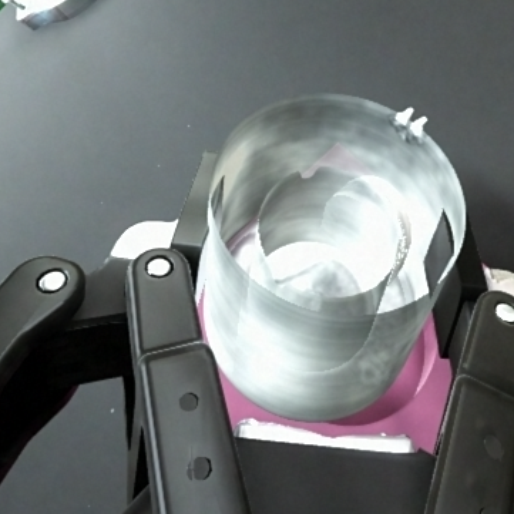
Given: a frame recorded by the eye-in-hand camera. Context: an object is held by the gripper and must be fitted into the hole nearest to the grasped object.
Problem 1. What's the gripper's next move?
Tilt the object's tail end 7 degrees closer to the camera, pivoting on its leading end. Shift the object 10.4 mm right and 10.9 mm farther from the camera. Then slide it straight in.
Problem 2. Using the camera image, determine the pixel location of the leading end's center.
(311, 301)
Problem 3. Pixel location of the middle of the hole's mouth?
(346, 309)
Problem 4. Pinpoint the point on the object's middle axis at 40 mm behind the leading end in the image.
(333, 209)
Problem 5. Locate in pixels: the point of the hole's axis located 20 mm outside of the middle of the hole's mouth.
(356, 281)
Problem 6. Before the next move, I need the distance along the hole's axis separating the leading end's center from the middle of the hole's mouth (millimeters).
23.5 mm
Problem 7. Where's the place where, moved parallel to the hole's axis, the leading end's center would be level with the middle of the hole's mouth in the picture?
(302, 333)
